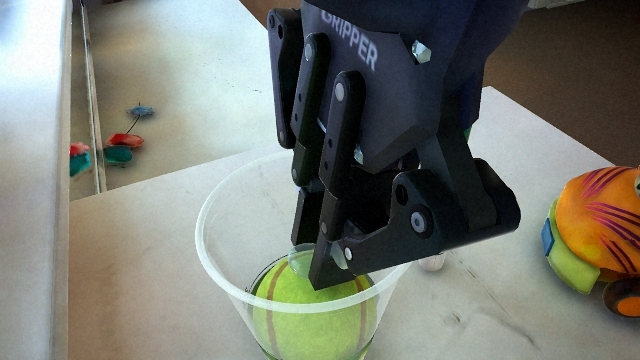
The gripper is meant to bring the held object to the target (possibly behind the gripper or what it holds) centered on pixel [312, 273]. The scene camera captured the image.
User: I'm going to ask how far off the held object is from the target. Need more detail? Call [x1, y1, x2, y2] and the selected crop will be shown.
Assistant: [260, 210, 360, 310]
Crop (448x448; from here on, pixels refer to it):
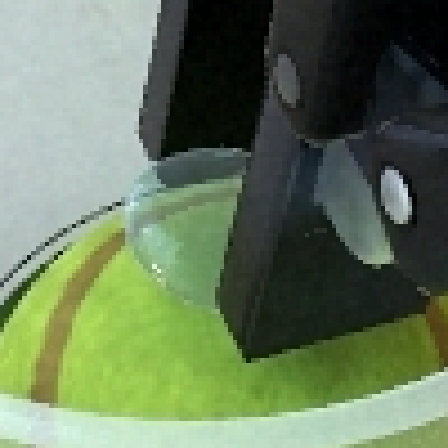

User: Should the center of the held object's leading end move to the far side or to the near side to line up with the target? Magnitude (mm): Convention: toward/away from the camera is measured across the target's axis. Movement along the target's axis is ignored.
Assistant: 0.4 mm to the near side

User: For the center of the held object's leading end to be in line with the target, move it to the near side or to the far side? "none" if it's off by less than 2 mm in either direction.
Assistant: none

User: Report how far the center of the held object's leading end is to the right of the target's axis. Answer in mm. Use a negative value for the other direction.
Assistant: -1.6

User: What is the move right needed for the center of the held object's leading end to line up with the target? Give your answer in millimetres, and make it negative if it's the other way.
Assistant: 1.6

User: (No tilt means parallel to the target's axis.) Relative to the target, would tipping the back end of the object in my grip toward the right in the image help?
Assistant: No

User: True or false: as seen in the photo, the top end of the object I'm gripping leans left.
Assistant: False
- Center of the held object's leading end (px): (215, 245)
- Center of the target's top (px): (233, 284)
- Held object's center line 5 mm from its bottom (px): (227, 214)
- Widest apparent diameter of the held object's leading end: 189 px
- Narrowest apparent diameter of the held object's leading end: 142 px
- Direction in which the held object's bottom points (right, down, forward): [-0.25, 0.75, 0.61]
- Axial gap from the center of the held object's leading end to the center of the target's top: 6.2 mm
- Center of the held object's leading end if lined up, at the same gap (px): (230, 246)
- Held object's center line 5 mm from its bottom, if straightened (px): (213, 213)
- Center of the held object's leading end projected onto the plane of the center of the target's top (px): (218, 283)
